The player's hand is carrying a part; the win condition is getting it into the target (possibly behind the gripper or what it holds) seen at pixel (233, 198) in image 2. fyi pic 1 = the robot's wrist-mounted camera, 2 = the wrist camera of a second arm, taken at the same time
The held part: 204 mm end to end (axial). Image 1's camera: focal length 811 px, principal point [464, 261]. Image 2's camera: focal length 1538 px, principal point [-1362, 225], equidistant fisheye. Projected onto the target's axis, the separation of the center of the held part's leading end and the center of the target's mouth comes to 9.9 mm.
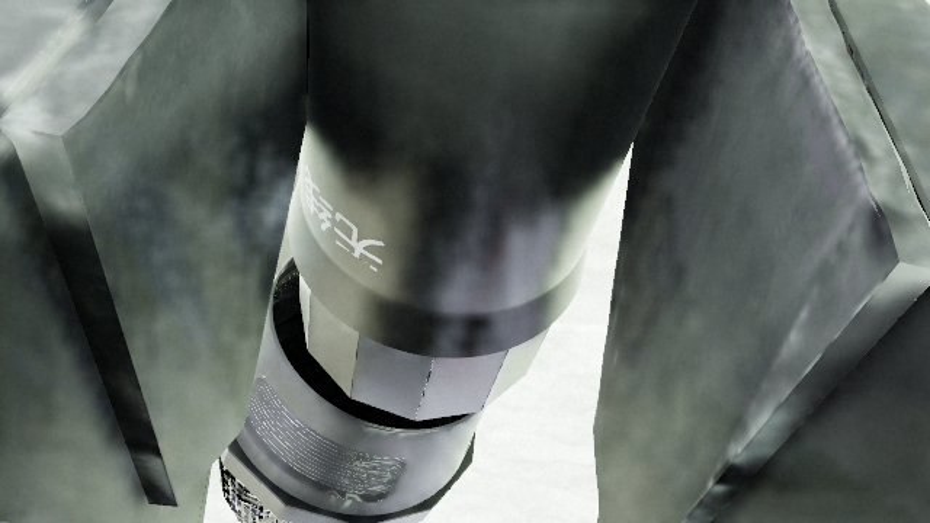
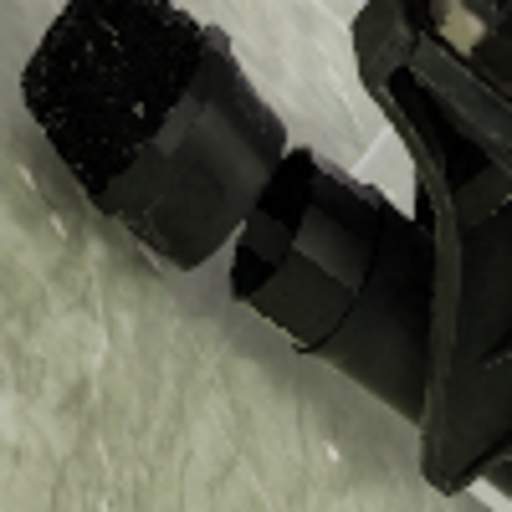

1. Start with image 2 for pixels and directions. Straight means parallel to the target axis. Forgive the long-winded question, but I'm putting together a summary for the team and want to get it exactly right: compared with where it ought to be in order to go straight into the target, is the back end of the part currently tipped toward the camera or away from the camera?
Away

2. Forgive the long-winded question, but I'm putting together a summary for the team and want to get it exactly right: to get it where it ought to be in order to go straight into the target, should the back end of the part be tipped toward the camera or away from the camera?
Toward

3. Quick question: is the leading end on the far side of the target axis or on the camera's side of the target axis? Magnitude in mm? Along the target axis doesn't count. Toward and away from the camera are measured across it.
Camera's side, 3.6 mm

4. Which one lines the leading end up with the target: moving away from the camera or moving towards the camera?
Away

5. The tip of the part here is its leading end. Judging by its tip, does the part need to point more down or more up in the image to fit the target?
up

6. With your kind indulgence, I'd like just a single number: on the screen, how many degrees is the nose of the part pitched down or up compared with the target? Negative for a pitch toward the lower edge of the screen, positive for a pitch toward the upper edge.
-12°

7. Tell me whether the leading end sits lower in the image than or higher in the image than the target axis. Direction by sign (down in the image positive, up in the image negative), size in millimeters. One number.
-2.5
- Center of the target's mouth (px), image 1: [392, 324]
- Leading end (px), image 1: [422, 309]
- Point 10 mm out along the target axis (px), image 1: [412, 287]
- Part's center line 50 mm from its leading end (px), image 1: [478, 60]
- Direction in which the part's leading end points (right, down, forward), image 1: [-0.16, 0.58, 0.80]
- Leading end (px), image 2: [270, 223]
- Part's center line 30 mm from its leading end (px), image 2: [363, 287]
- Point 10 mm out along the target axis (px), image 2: [261, 229]
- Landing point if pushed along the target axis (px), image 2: [241, 192]
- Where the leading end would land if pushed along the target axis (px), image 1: [401, 345]
